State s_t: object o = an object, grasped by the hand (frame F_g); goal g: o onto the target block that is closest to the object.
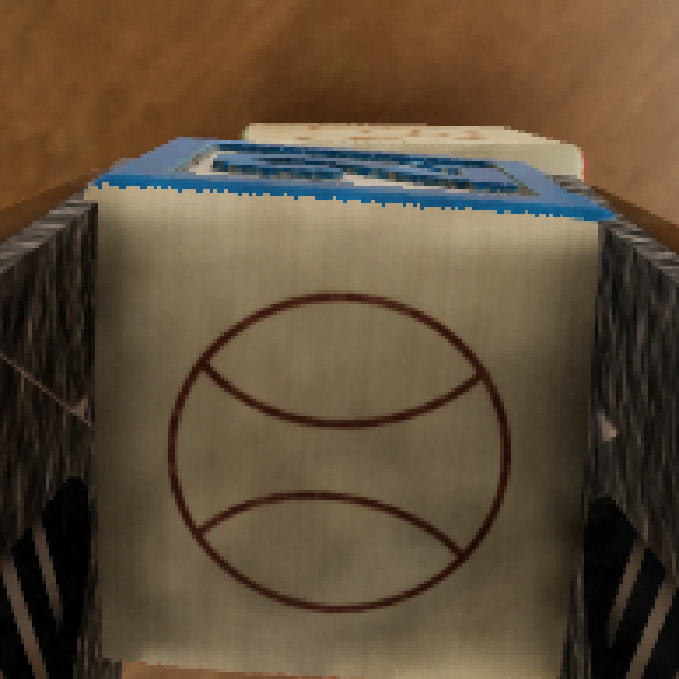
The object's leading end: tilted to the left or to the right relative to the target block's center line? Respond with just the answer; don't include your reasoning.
Right
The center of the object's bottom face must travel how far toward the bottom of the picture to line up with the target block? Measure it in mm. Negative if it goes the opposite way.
-0.1
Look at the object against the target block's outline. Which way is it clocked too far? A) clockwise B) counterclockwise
A
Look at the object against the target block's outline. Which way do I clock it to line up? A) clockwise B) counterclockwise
B
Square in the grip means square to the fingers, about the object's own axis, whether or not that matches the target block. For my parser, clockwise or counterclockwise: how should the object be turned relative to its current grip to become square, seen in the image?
counterclockwise
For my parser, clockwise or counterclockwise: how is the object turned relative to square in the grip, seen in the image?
clockwise
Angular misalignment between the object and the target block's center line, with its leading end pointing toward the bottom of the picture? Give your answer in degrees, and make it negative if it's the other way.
0
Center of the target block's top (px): (414, 319)
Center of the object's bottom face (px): (339, 329)
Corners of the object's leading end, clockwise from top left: (166, 134), (537, 161), (501, 507), (154, 485)
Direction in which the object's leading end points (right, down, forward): [-0.04, -0.17, 0.98]
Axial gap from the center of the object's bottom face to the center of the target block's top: 2.8 mm
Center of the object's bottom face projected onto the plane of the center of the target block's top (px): (336, 322)
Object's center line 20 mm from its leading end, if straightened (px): (365, 402)
